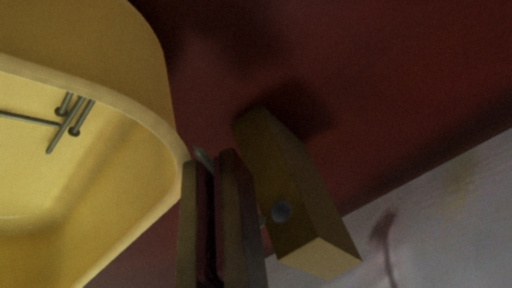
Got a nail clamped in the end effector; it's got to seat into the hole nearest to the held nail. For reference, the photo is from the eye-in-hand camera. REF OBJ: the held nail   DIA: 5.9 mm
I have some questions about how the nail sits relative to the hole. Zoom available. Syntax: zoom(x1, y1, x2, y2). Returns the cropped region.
zoom(230, 178, 340, 288)
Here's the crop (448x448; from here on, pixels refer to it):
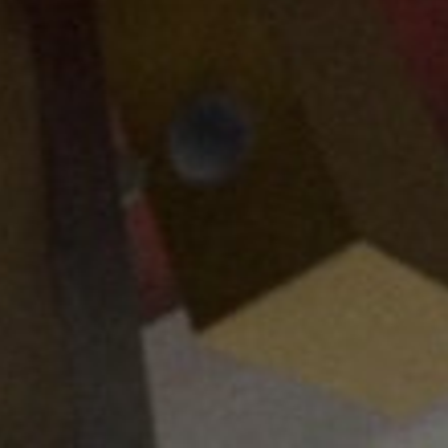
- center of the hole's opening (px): [206, 137]
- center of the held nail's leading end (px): [119, 177]
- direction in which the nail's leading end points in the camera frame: [0.34, 0.53, 0.77]
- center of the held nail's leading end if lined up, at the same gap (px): [146, 103]
